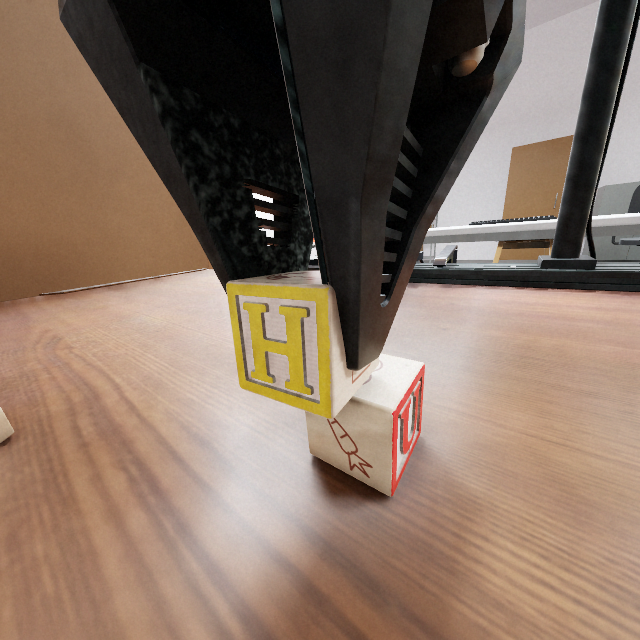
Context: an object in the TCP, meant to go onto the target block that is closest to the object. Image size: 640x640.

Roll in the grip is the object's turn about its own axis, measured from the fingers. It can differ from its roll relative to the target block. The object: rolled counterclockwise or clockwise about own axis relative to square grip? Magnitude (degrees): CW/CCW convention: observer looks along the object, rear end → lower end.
5 deg counterclockwise
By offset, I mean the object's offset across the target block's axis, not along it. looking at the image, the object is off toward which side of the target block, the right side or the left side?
the left side
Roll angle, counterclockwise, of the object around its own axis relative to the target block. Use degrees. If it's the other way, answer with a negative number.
5
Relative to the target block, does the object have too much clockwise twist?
No.
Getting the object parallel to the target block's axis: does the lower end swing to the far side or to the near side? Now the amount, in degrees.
3 deg to the far side
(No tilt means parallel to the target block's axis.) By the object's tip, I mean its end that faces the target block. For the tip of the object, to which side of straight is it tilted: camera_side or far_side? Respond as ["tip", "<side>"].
["tip", "camera_side"]
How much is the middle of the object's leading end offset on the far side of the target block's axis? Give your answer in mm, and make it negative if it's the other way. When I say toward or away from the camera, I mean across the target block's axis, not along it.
-8.5
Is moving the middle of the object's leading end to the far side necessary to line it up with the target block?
Yes
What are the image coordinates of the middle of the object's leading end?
(313, 377)
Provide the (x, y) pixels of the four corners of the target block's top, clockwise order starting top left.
(299, 380), (347, 344), (426, 361), (394, 413)
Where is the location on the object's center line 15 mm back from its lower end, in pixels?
(311, 328)
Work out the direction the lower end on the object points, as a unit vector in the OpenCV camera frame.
[0.04, 0.96, 0.26]
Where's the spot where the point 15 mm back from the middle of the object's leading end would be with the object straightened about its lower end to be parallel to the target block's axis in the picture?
(309, 329)
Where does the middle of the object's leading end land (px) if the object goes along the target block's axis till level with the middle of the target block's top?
(314, 387)
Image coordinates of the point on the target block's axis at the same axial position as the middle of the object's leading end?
(365, 361)
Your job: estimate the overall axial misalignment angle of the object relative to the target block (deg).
4
